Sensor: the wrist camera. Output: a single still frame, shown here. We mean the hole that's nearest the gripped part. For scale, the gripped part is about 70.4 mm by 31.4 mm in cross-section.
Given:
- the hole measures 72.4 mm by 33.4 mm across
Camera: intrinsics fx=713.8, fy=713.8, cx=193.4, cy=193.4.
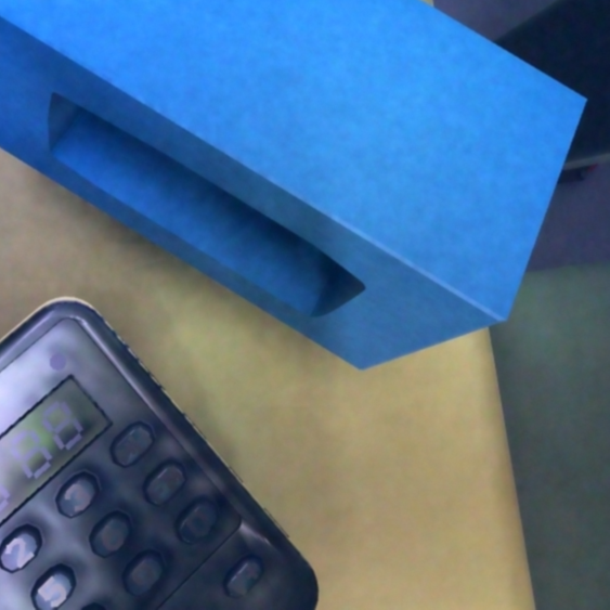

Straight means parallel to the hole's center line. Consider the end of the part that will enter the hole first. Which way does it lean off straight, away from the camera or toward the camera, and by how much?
Toward the camera, 10°

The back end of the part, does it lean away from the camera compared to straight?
Yes

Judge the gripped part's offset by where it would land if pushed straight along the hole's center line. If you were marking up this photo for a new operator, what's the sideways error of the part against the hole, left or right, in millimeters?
Right, 20.7 mm

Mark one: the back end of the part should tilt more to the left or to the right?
right
